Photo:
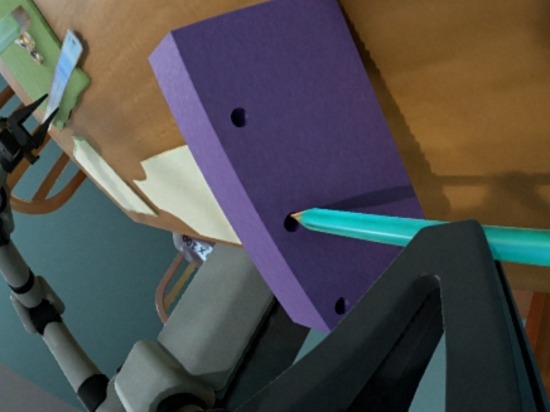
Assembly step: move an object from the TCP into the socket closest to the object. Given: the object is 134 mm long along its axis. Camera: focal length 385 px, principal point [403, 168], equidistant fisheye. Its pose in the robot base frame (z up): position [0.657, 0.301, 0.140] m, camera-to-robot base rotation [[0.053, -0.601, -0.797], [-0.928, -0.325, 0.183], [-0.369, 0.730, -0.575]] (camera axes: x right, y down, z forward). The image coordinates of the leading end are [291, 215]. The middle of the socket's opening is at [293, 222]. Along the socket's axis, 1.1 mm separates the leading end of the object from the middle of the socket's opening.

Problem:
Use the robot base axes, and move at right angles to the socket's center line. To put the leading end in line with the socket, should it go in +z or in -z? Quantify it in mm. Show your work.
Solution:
Move down in the image ≈ 2.4 mm, along [-0.49, -0.35, 0.80]
Move away from the camera ≈ 1.6 mm, along [-0.65, -0.46, -0.60]
z: 2.4 × 0.8 + 1.6 × -0.6 = 1.0 mm
Answer: 1.0 mm +z
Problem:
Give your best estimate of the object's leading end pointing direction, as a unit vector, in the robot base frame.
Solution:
[-0.59, 0.80, -0.11]
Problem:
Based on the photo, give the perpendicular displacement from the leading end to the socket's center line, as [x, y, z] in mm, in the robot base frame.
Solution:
[-2.2, -1.6, 1.0]
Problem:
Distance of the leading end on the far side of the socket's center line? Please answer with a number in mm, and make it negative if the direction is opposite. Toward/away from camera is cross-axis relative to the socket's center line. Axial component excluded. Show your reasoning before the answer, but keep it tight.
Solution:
Leading end at [291, 215], socket at [293, 222]
Gap along the axis ≈ 1.1 mm
Pushed straight in, it lands at [289, 215]
Its miss has a component of 3.6 px towards the camera
Scale that way ≈ 2.22 px/mm
Offset = 3.6 / 2.22 = 1.6 mm
Answer: -1.6
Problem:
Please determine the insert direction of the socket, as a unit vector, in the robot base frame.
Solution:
[-0.58, 0.81, 0.00]
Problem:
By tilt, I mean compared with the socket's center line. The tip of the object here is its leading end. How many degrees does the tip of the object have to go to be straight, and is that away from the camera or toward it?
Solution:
4°, toward the camera
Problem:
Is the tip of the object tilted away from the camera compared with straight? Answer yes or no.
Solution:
yes
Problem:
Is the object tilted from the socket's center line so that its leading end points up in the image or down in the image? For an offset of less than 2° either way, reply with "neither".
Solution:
Up
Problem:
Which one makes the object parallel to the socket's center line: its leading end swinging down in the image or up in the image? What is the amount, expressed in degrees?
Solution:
4° down
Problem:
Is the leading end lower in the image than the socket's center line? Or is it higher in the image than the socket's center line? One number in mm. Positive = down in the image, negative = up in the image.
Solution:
-2.4
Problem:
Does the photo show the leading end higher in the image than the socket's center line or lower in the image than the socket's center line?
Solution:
Higher
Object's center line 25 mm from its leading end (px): [332, 221]
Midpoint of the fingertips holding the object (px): [458, 235]
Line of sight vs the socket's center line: 35°
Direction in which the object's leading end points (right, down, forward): [-0.74, 0.01, 0.68]
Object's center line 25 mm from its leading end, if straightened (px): [337, 215]
